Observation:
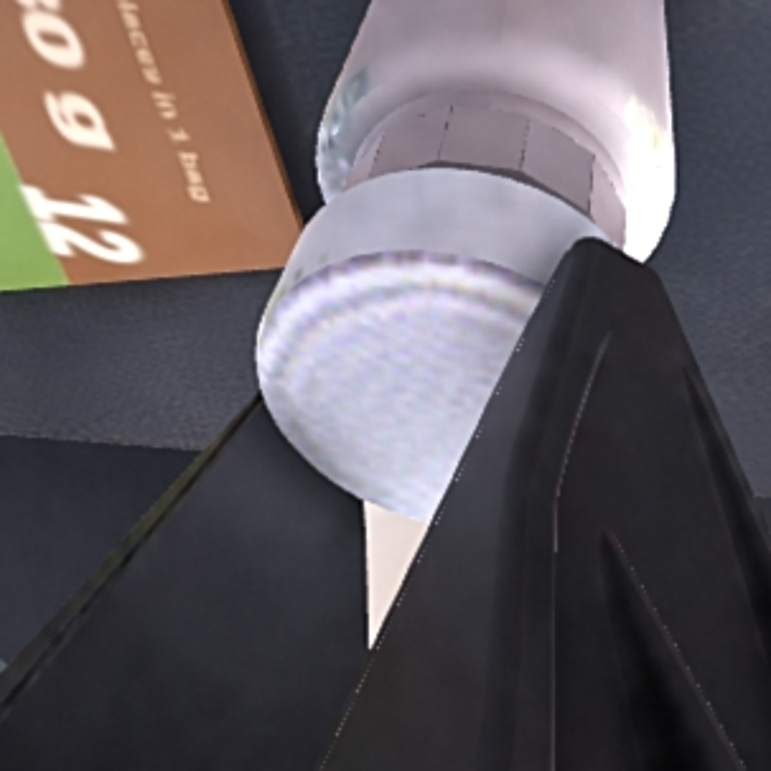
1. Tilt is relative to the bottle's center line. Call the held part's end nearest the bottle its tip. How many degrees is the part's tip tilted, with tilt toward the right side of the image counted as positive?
2°
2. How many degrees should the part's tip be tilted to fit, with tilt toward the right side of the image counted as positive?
-2°
